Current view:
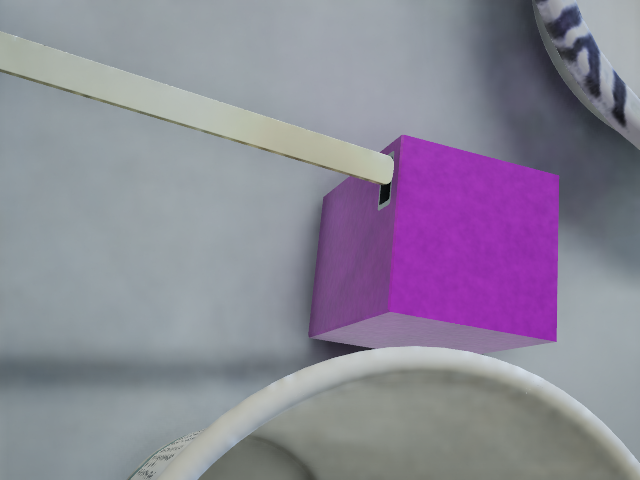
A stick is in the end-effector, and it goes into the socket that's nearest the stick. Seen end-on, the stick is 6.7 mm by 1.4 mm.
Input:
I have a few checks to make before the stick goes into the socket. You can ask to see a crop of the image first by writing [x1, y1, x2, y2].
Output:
[260, 40, 470, 250]
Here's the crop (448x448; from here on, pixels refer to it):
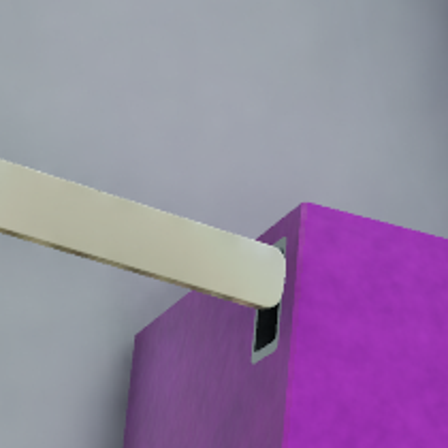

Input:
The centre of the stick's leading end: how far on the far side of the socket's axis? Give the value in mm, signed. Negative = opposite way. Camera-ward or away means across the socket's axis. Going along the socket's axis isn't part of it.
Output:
-10

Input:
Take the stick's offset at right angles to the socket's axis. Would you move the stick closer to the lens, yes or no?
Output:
No

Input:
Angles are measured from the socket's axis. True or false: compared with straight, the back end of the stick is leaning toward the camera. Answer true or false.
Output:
true

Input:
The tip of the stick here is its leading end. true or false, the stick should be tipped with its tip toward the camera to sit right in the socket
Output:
true

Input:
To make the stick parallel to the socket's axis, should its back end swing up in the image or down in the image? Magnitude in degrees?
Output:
down, 3°

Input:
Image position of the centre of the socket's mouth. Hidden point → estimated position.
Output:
(268, 300)

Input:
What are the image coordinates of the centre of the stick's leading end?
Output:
(281, 282)

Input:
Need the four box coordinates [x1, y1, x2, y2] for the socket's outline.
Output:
[254, 246, 283, 353]

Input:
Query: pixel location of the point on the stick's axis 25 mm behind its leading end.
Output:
(67, 216)

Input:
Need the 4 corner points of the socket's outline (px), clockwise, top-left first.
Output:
(261, 262), (283, 246), (275, 339), (254, 353)

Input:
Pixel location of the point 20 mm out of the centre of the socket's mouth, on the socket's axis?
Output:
(98, 259)

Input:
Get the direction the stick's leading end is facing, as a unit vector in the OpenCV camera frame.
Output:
[0.87, 0.22, 0.44]

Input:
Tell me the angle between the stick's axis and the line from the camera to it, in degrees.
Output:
60°

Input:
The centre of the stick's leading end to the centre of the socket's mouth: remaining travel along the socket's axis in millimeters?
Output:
3 mm

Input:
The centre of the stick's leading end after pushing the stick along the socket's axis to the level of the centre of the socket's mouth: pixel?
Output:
(307, 289)

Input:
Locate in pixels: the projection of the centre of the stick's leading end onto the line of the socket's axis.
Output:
(244, 294)

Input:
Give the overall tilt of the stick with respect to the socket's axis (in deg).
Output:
9°
